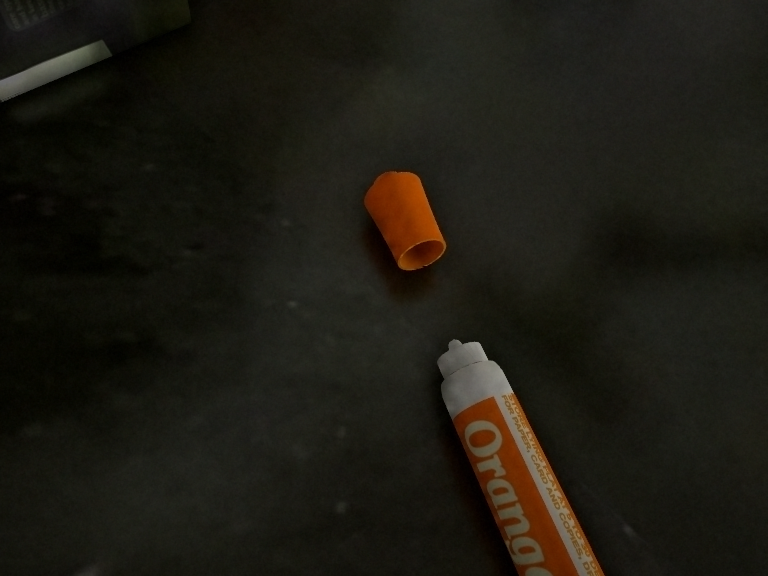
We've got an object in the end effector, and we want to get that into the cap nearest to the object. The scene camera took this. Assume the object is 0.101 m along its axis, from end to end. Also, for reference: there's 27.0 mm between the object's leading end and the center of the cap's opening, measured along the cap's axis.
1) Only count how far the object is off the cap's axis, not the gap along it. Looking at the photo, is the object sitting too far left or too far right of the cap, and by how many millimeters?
Too far left, 2.5 mm

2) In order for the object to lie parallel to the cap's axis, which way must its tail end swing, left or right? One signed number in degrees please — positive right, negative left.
0

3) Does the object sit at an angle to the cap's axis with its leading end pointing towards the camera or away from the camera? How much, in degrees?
1 degree away

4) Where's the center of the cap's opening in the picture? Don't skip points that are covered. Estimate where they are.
(421, 255)

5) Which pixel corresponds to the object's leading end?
(452, 340)

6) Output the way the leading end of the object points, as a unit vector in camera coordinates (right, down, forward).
[-0.35, -0.82, 0.46]

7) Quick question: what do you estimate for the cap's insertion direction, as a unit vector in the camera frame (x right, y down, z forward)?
[-0.35, -0.82, 0.45]

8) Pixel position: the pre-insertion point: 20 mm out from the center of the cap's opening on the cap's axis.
(450, 313)

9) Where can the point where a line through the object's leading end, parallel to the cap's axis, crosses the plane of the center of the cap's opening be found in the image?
(414, 258)

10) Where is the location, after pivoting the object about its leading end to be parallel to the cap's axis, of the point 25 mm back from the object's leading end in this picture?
(493, 428)
